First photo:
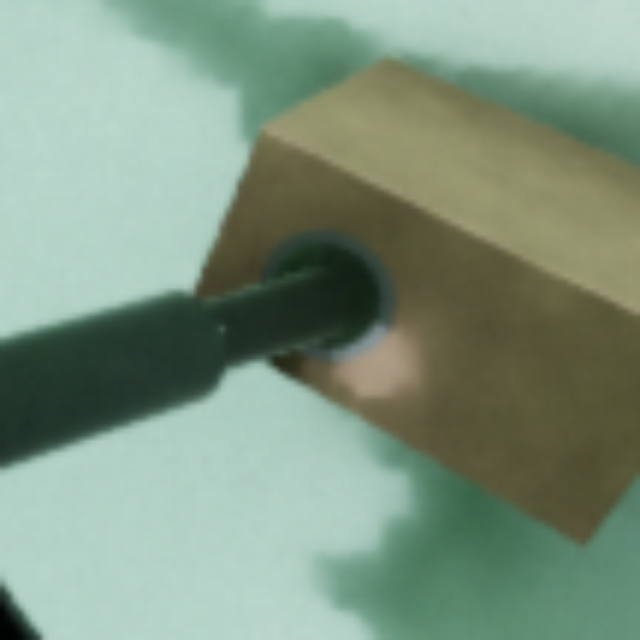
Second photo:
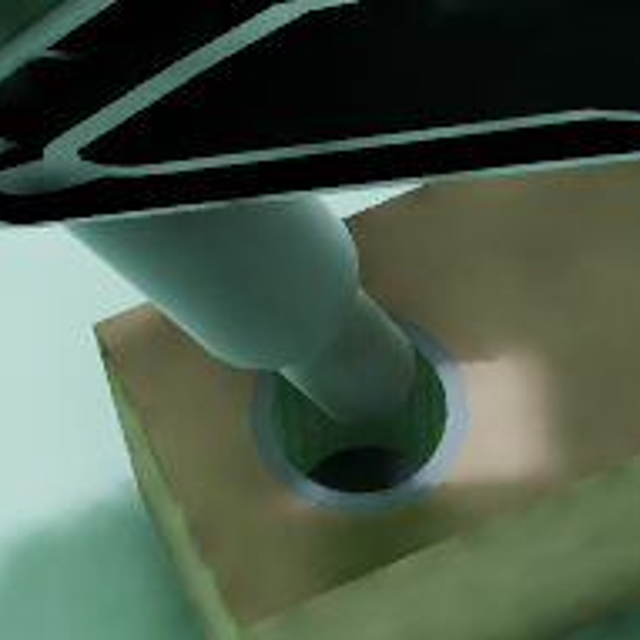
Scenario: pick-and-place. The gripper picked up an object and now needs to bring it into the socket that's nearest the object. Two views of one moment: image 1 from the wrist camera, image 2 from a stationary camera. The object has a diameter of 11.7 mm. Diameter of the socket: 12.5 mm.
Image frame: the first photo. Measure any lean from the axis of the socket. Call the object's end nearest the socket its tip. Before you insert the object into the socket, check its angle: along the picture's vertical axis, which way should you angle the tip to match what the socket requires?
Up
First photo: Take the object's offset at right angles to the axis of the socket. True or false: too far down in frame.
False
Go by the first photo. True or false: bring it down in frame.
True
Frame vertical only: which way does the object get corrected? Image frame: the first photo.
Toward the bottom
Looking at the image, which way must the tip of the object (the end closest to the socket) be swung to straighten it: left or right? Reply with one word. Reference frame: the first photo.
left
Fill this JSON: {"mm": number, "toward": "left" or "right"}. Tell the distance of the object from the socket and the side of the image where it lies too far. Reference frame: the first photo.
{"mm": 1.3, "toward": "right"}
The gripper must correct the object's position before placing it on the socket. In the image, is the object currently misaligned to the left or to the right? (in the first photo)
To the right
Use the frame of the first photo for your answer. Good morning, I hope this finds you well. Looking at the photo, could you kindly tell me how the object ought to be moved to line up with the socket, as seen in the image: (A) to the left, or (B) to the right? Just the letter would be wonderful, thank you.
A
